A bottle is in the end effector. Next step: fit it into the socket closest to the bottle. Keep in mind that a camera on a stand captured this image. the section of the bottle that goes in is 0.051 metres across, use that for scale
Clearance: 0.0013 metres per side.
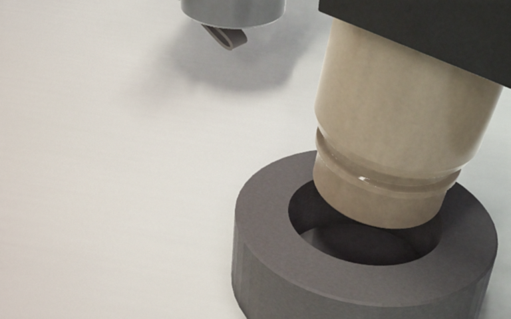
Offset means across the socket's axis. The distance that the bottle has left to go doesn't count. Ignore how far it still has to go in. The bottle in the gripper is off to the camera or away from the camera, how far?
Away from the camera, 14.3 mm.
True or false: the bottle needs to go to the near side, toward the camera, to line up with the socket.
True
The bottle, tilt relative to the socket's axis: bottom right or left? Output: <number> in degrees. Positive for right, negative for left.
-5.8
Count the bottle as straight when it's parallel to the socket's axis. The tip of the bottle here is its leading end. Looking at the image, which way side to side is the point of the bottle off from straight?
Left
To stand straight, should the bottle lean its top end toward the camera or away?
away
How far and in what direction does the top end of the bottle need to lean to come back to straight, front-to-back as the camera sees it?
3.9° away from the camera
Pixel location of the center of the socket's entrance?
(365,215)
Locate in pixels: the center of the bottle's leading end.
(377,184)
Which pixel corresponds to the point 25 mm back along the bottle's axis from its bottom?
(394,128)
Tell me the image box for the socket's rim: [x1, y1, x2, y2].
[288, 172, 443, 265]
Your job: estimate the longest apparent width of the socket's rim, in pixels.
157
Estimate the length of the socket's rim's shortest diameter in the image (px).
90
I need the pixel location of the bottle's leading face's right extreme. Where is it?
(441,201)
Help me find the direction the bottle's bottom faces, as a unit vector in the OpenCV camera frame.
[-0.14, 0.79, 0.60]
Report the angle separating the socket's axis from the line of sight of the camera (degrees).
54.7
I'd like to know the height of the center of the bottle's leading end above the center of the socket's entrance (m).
0.0041
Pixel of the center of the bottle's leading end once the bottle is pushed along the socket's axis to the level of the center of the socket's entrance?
(375,194)
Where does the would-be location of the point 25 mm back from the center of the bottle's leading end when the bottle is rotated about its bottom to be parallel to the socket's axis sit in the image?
(387,124)
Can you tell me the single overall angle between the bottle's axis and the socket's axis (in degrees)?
6.9
